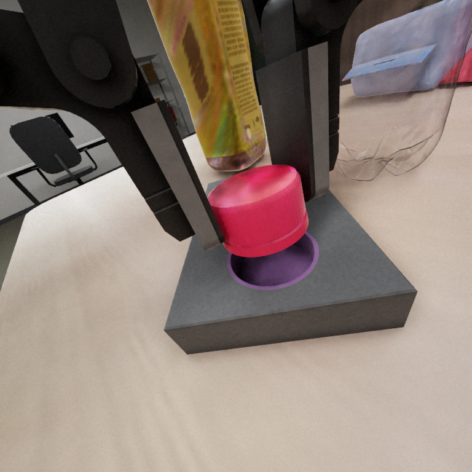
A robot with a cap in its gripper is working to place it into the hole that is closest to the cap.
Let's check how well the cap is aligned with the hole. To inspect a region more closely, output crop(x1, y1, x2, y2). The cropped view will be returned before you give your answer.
crop(160, 170, 350, 360)
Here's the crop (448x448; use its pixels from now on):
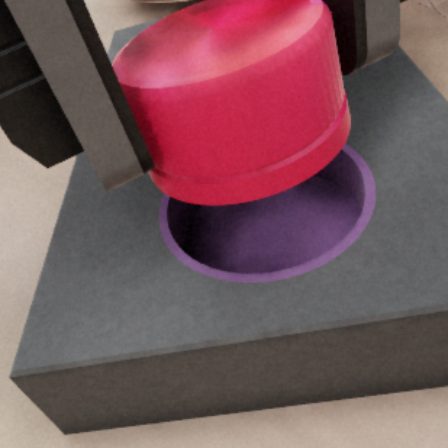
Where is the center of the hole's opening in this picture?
[260, 192]
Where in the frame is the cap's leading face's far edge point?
[232, 90]
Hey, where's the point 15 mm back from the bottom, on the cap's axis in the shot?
[216, 41]
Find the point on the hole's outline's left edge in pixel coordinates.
[165, 214]
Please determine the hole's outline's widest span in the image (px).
200 px
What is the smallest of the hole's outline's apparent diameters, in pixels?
137 px
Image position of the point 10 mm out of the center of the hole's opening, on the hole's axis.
[248, 145]
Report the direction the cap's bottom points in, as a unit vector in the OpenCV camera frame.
[0.31, 0.79, 0.53]
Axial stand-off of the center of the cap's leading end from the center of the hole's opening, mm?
13.7 mm
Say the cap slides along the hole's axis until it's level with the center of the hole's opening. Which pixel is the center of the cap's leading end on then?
[260, 201]
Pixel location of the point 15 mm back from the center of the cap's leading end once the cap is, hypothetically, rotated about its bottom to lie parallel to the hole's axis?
[220, 43]
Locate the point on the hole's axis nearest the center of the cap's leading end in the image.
[243, 126]
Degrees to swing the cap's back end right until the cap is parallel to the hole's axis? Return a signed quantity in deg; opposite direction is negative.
2
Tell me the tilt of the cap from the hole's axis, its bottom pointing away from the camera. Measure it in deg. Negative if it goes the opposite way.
-3
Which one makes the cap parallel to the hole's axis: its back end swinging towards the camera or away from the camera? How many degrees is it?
Towards, 3 degrees
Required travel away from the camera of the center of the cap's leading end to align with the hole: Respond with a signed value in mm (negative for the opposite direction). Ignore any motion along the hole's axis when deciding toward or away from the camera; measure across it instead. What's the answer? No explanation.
2.2
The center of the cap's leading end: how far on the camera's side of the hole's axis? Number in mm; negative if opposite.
2.2
